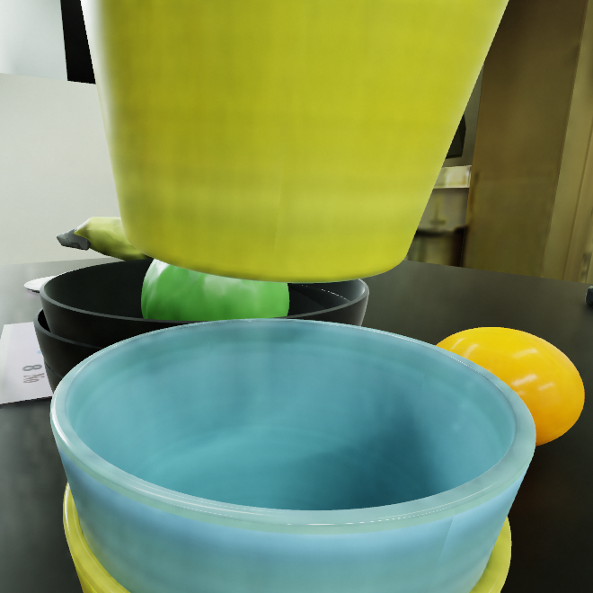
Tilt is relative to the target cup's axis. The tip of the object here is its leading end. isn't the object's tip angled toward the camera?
no
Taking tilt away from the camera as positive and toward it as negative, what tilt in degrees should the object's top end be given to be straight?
+8.6°
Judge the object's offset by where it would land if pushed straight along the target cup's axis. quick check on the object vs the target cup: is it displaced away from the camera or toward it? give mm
away from the camera, 15.2 mm
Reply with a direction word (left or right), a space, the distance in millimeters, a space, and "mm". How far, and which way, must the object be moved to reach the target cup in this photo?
right 3.4 mm
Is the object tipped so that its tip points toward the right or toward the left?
Its tip points toward the left.
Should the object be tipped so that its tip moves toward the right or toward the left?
Its tip should move toward the right.
